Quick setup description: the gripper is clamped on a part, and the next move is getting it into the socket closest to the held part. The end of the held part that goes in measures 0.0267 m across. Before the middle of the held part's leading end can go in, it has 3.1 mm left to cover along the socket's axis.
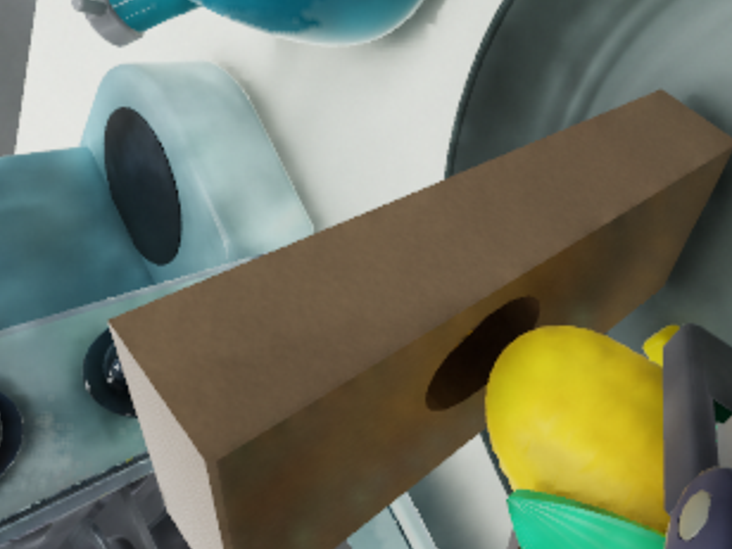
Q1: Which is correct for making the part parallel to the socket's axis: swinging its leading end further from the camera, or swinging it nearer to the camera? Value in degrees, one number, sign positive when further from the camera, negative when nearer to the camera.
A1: +4
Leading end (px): (508, 348)
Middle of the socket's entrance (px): (486, 353)
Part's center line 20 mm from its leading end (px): (586, 427)
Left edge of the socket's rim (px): (429, 410)
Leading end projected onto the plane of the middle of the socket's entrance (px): (497, 337)
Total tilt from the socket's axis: 4°
